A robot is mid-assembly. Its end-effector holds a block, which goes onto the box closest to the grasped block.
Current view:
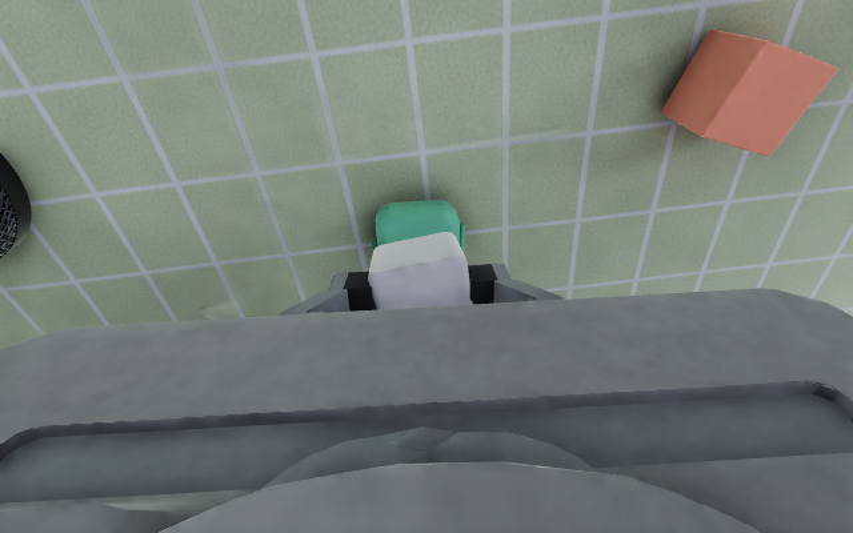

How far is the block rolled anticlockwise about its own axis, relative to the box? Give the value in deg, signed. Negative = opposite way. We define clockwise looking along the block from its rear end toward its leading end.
9

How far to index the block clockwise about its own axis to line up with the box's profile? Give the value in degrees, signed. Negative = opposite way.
9

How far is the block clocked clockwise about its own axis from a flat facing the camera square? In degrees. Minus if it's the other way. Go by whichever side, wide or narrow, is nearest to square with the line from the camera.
-10

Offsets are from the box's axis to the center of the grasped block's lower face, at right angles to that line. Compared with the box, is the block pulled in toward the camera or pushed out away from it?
Pulled in

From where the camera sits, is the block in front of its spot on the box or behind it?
in front

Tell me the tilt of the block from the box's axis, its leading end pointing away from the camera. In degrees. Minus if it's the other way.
11

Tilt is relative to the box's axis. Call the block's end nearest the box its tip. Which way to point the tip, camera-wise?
Toward the camera.

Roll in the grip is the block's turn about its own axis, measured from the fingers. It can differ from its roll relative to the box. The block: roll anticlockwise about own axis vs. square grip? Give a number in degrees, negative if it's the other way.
9
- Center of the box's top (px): [420, 259]
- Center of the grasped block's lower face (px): [420, 273]
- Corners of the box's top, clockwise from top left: [379, 221], [456, 215], [456, 292], [388, 297]
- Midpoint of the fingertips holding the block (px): [421, 284]
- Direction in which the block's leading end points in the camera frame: [-0.03, -0.43, 0.90]
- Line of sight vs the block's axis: 26°
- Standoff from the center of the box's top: 32.3 mm
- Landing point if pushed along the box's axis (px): [417, 231]
